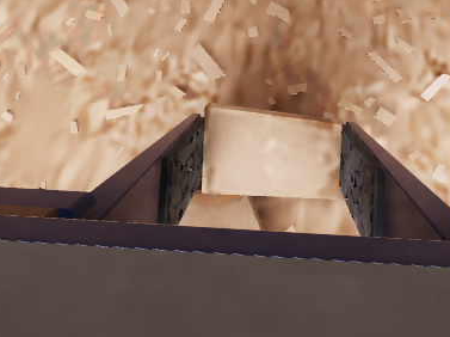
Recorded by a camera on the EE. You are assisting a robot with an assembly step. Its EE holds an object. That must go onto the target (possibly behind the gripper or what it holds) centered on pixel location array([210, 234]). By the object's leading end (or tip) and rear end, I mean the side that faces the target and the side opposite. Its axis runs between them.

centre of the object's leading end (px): (272, 146)
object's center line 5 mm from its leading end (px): (271, 149)
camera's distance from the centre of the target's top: 16.9 cm
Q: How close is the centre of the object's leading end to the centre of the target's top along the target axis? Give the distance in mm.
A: Hard to tell when looking along the axis: probably 0 to 14 mm. A side view would settle it.
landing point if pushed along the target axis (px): (272, 146)
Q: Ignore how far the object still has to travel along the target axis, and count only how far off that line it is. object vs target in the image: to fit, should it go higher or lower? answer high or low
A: low
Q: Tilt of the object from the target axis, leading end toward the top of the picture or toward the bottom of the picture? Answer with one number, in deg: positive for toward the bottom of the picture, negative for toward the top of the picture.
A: -18
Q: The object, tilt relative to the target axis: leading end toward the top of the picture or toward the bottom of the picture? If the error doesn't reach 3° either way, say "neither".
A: up
